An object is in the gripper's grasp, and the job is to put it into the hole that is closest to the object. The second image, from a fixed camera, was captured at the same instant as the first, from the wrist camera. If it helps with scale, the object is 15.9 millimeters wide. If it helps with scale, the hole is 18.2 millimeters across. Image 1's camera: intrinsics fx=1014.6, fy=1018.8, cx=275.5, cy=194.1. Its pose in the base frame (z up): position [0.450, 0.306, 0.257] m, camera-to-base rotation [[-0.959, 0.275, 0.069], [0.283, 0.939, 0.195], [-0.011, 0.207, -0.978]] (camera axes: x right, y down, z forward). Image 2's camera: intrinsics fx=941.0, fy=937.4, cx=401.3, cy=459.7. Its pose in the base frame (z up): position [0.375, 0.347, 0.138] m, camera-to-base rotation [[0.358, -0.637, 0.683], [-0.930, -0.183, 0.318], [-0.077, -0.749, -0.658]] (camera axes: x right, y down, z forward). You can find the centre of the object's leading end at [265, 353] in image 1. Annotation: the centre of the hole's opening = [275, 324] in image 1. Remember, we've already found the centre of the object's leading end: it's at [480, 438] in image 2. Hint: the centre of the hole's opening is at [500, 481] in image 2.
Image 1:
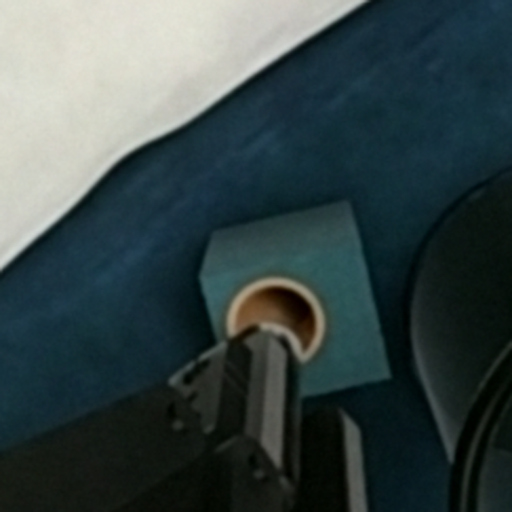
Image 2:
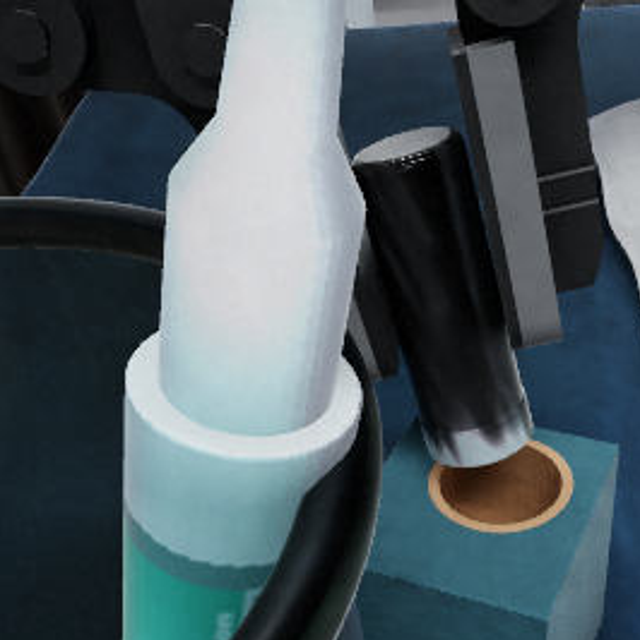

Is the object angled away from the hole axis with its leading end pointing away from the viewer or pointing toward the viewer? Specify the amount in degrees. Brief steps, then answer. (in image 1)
If it were straight, the object would be seen about 21° from end-on
It's seen about 35° from end-on
Its back end leans 35 - 21 = 14° away from the viewer, so its leading end points toward the viewer
Final answer: 14 degrees toward

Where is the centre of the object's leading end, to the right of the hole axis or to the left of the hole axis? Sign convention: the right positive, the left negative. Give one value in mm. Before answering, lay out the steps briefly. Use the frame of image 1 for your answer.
Leading end at [265, 353], hole at [275, 324]
Gap along the axis ≈ 4.7 mm
Pushed straight in, it lands at [266, 345]
Its miss has a component of 8.3 px to the left
Scale that way ≈ 4.48 px/mm
Offset = 8.3 / 4.48 = 1.9 mm
Final answer: -1.9

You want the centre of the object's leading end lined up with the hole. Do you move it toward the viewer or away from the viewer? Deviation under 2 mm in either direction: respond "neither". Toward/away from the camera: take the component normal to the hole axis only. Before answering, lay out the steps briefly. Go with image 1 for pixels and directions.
Image 1: leading end at [265, 353], hole at [275, 324]
Image 2: leading end at [480, 438], hole at [500, 481]
Let g be the gap along the axis, d the offset away from image 1's camera, and s the offset to the right in image 1
s ≈ -1.9 mm
In image 1 it looks 6.2 mm out along the axis: 0.33 g + 0.94 d + 0.01 s = 6.2
In image 2 it looks 6.5 mm out along the axis: 0.73 g + 0.4 d - 0.55 s = 6.5
Solving: g = 4.8 mm, d = 4.9 mm
Final answer: Toward

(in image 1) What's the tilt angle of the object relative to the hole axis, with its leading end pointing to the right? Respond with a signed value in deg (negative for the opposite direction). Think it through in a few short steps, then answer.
Leading end at [265, 353]
10 mm back along its center line: [264, 380]
If it were straight, that would be at [264, 370]
The difference has a component of 0.2 px to the left
At about 4.77 px/mm, that's 0.2 / 4.77 = 0.0 mm
Its back end leans asin(0.0 / 10) = 0° that way
Final answer: 0
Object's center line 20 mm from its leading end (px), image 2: [449, 318]
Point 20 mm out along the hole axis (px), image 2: [498, 372]
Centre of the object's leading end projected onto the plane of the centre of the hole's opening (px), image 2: [480, 461]

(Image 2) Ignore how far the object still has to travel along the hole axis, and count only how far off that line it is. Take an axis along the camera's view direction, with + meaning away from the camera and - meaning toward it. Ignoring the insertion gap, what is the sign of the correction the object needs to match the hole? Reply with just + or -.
-

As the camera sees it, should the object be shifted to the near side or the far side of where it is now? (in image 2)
the near side

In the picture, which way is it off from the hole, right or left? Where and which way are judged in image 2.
left

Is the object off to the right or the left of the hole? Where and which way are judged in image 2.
It's off to the left.
